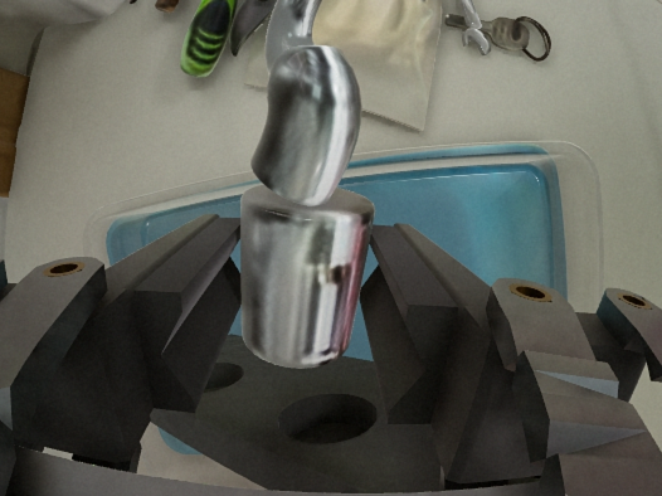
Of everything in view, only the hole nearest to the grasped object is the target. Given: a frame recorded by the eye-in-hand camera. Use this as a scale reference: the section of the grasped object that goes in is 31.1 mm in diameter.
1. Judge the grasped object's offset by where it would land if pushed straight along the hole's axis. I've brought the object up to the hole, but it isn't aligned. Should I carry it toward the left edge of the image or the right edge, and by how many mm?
The right edge, 6.7 mm
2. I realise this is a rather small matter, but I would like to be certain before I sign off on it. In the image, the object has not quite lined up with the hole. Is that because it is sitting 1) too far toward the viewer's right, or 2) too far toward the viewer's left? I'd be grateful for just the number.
2
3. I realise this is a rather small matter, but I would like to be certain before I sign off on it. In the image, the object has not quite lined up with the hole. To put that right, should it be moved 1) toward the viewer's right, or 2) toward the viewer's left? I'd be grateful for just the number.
1
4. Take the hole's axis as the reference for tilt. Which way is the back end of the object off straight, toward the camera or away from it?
Toward the camera, by 17.9°.
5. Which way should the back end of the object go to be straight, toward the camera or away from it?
Away from the camera, by 17.9°.
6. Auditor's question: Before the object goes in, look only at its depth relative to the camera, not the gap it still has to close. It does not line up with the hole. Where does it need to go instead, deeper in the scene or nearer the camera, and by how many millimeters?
Deeper in the scene, 6.2 mm
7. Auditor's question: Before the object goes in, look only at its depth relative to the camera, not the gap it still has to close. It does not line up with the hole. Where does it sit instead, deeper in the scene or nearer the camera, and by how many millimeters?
Nearer the camera, 6.2 mm
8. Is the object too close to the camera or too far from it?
Too close
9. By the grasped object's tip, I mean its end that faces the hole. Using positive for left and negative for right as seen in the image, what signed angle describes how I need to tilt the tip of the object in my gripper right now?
-9.9°
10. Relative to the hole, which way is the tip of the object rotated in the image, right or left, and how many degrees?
Left, 9.9 degrees
